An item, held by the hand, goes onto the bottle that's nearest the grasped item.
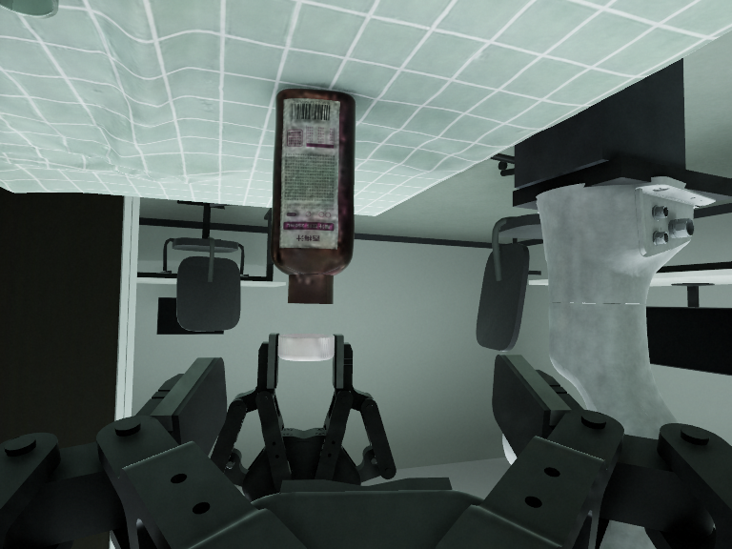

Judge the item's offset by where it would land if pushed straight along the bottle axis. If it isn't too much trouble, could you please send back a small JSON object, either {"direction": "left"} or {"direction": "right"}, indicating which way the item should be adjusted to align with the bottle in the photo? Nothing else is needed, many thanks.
{"direction": "right"}

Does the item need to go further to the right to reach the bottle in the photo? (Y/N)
Y

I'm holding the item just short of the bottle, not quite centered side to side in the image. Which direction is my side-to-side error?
Leftward.
